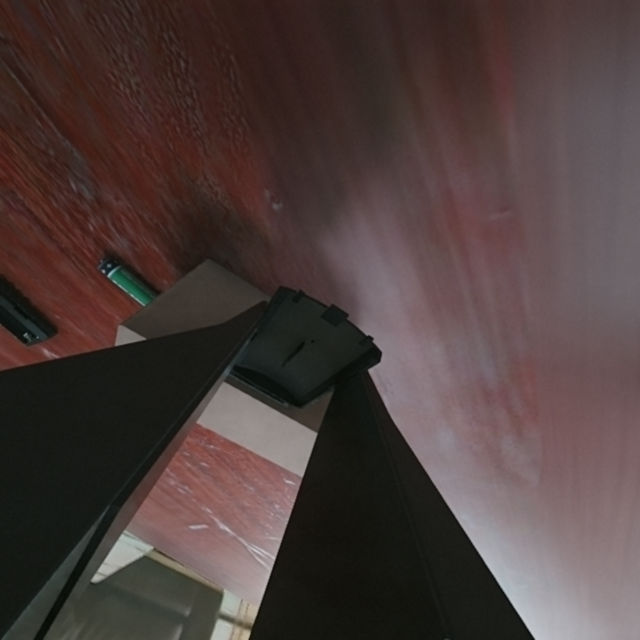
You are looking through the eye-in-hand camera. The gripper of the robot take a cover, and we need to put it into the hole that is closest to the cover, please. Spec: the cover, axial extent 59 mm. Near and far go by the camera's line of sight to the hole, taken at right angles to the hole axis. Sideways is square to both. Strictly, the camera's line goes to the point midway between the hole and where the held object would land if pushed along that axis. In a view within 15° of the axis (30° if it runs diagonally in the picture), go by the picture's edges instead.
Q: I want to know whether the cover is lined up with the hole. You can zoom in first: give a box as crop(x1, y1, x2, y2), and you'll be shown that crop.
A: crop(130, 250, 370, 490)
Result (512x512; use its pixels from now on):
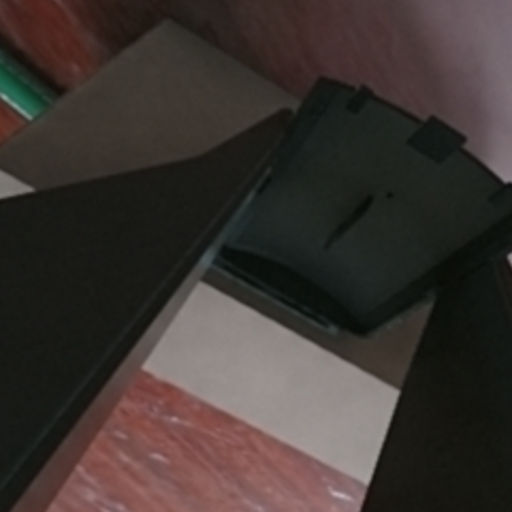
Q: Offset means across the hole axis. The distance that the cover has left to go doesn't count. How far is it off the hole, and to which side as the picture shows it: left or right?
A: 9.0 mm to the right
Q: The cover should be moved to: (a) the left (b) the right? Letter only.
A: a
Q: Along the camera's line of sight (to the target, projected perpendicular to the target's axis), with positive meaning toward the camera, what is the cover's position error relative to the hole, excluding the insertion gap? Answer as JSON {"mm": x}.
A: {"mm": 0.9}
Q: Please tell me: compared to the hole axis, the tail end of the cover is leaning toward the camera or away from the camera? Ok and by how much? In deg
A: toward, 13°
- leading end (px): [294, 284]
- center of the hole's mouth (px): [255, 264]
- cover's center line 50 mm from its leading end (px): [411, 170]
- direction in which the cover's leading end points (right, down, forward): [-0.47, 0.49, 0.73]
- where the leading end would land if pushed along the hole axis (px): [288, 292]
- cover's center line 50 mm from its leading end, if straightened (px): [425, 120]
